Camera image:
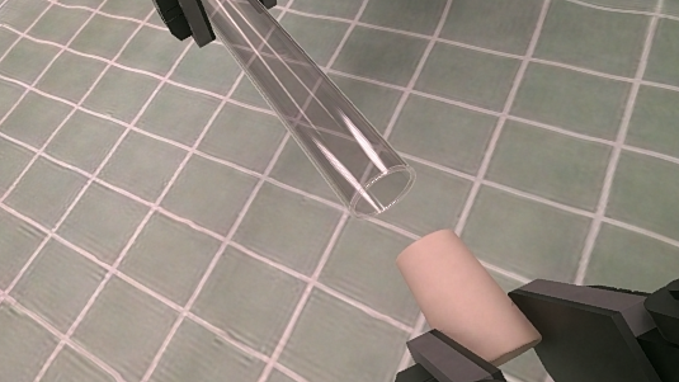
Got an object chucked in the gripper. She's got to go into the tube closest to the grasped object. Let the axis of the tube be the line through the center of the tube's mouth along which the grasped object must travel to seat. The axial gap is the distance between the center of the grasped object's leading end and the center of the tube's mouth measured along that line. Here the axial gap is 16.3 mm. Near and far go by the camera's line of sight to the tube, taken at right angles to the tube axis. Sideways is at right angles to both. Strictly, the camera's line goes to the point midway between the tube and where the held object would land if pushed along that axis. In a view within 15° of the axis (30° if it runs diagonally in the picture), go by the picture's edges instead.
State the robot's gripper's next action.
Swing the object's tail end 5° right, pivoting on its leading end. Shift the object 1 mm right. Then push it straight in.
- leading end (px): (423, 246)
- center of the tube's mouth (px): (384, 195)
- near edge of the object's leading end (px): (417, 238)
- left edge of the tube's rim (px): (357, 215)
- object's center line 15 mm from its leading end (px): (462, 304)
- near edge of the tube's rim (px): (374, 183)
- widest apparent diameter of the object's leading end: 67 px
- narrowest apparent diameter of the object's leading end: 19 px
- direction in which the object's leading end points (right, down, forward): [-0.36, -0.73, 0.58]
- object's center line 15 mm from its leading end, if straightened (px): (468, 300)
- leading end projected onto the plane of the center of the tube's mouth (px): (382, 196)
